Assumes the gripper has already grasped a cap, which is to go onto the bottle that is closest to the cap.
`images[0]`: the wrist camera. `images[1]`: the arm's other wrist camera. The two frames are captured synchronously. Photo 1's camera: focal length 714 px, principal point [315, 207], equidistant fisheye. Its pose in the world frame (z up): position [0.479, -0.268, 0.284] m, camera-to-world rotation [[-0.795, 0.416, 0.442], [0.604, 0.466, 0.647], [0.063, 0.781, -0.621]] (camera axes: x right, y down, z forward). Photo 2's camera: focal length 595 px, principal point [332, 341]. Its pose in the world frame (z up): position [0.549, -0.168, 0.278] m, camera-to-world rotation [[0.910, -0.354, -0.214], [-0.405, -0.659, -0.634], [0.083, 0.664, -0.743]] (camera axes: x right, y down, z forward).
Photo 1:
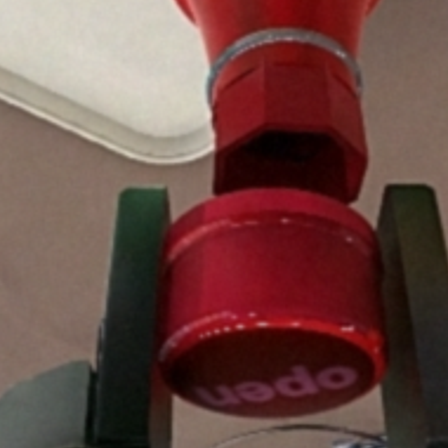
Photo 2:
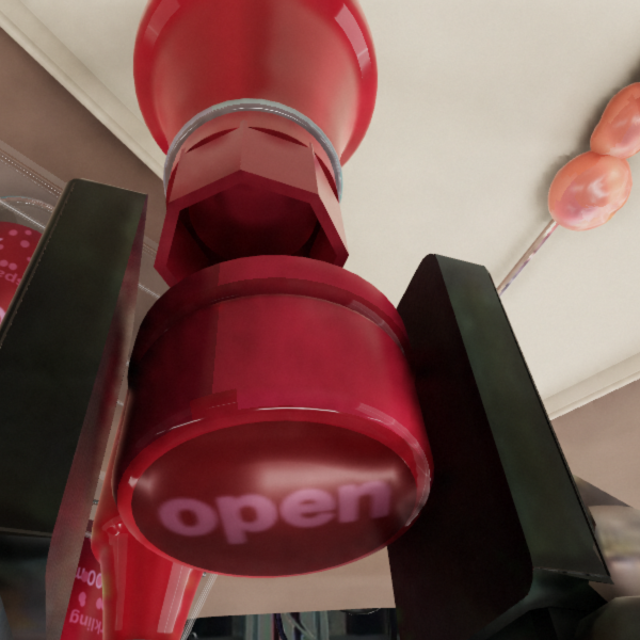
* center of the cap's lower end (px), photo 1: [270, 261]
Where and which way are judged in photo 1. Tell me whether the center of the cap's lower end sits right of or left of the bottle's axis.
left
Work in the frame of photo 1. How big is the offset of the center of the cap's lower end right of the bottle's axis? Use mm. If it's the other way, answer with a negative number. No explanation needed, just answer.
-3
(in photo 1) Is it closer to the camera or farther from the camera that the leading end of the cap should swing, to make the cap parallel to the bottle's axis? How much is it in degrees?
closer, 1.3°
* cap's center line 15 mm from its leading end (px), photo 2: [277, 487]
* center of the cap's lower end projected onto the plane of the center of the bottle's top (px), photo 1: [267, 168]
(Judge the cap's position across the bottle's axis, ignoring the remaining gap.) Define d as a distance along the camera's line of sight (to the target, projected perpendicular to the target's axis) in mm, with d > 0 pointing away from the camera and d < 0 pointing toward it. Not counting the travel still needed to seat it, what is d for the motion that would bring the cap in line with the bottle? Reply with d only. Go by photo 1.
2
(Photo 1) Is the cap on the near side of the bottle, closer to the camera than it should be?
Yes
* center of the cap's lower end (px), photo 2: [274, 367]
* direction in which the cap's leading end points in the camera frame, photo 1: [-0.05, -0.77, 0.64]
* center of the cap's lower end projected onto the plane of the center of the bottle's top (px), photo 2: [273, 278]
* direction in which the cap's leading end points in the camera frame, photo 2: [-0.09, -0.68, 0.73]
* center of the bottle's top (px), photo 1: [289, 177]
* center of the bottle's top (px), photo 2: [251, 260]
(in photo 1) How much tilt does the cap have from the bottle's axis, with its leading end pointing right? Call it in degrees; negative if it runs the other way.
0.5
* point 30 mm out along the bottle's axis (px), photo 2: [245, 454]
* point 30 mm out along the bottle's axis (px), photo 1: [299, 361]
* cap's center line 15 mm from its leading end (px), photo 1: [272, 362]
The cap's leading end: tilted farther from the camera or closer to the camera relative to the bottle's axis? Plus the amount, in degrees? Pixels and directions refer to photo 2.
closer, 1.4°
